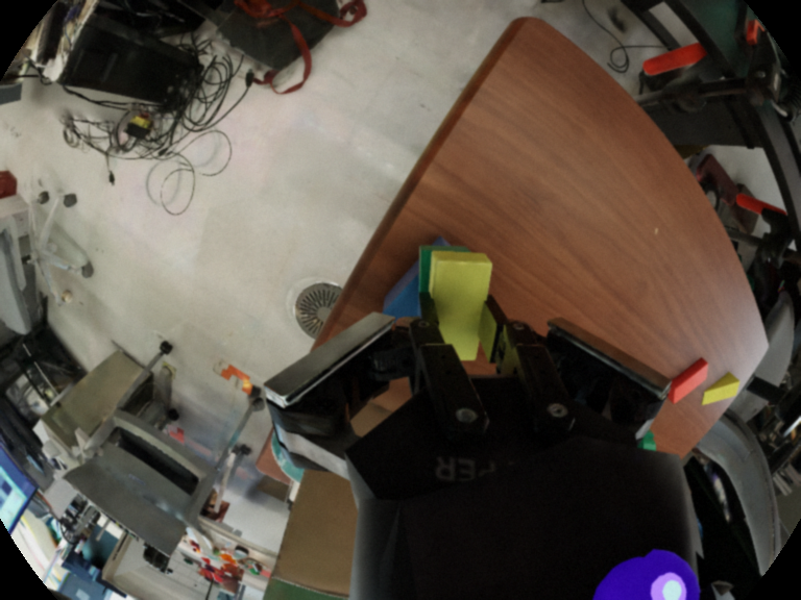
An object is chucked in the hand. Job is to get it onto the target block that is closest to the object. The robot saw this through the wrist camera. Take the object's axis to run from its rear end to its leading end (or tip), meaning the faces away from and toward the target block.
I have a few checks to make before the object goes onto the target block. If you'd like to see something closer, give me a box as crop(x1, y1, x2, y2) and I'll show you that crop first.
crop(340, 220, 520, 400)
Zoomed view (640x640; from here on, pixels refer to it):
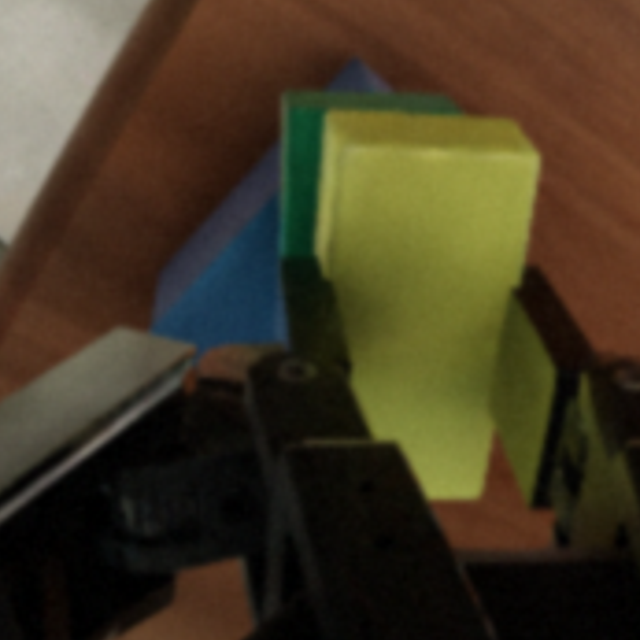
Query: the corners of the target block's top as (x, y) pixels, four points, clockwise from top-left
(286, 108), (467, 112), (436, 450), (276, 450)
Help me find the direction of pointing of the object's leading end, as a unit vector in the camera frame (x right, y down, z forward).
[0.01, -0.46, 0.89]
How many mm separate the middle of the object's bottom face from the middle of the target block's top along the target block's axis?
5.6 mm
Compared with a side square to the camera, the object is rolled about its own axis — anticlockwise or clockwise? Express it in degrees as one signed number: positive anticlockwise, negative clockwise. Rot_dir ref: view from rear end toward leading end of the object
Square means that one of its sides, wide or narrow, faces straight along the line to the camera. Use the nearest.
-21
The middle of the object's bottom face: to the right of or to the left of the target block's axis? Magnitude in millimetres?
5.1 mm right
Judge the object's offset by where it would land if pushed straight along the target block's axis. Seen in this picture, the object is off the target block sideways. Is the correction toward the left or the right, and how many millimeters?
Toward the left, 5.1 mm
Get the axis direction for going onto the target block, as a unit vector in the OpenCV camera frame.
[0.02, -0.38, 0.92]
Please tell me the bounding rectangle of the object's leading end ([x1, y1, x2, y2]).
[296, 106, 517, 448]
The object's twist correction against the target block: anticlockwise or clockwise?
The twist correction is anticlockwise.
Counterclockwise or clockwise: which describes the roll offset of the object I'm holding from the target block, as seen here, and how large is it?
Clockwise, 2°.
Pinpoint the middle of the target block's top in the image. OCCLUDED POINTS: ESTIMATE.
(368, 291)
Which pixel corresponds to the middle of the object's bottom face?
(401, 292)
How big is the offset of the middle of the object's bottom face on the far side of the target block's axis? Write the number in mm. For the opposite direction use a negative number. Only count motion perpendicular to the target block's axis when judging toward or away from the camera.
-0.5
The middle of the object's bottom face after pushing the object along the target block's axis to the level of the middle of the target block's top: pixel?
(397, 278)
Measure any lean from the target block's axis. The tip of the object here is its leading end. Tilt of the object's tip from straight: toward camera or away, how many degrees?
Toward, 5°
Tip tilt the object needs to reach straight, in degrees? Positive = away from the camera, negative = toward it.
+5°
